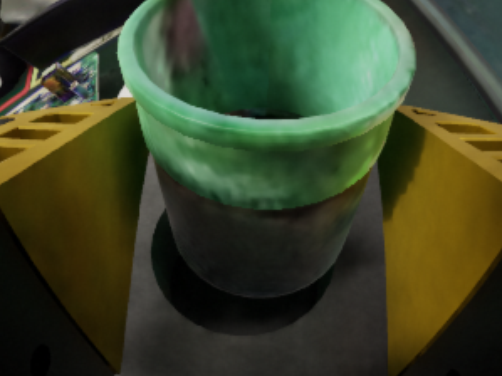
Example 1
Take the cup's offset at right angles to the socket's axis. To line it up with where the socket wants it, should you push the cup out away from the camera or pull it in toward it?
Pull in

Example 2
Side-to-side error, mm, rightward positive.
4.9 mm
